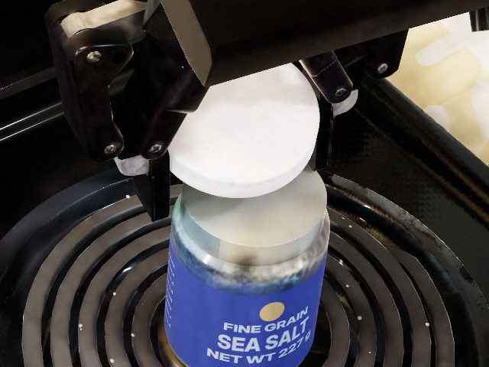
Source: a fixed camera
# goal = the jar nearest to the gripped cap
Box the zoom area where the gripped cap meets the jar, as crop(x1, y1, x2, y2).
crop(60, 10, 360, 310)
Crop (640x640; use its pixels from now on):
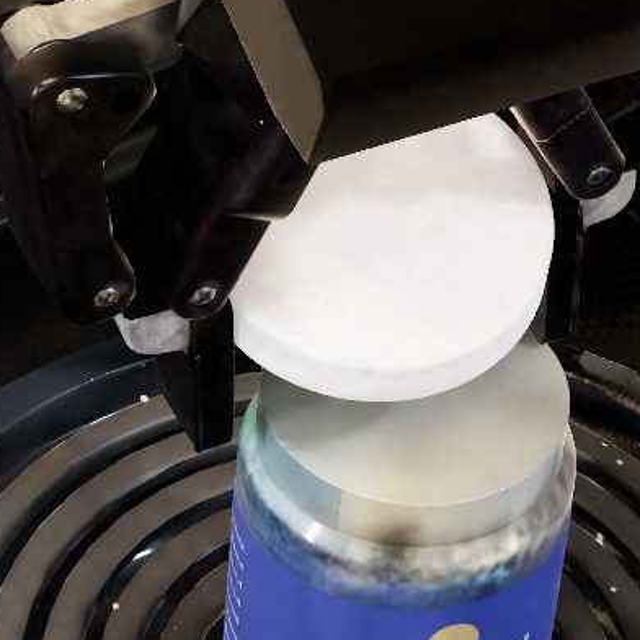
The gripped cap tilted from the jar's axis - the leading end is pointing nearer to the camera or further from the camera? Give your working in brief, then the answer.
If it were straight, the gripped cap would be seen about 48° from end-on
It's seen about 34° from end-on
Its upper end leans 48 - 34 = 14° nearer to the camera, so its leading end points further from the camera
Answer: Further
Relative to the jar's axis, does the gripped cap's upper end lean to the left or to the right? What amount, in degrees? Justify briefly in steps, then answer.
Leading end at [369, 248]
10 mm back along its center line: [375, 218]
If it were straight, that would be at [373, 208]
The difference has a component of 2.9 px to the right
At about 5.52 px/mm, that's 2.9 / 5.52 = 0.5 mm
Its upper end leans asin(0.5 / 10) = 3° that way, so its leading end points to the left
Answer: Right, 3 deg
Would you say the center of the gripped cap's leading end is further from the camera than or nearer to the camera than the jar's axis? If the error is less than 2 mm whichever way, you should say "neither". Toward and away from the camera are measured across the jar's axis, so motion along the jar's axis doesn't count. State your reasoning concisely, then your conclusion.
Leading end at [369, 248], jar at [414, 389]
Gap along the axis ≈ 25.8 mm
Pushed straight on, it lands at [358, 349]
Its miss has a component of 33.2 px further from the camera
Scale that way ≈ 3.73 px/mm
Offset = 33.2 / 3.73 = 8.9 mm
Answer: Further
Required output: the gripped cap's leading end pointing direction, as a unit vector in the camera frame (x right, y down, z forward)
[-0.11, 0.52, 0.84]
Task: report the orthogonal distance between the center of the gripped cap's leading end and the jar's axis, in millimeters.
14.4 mm
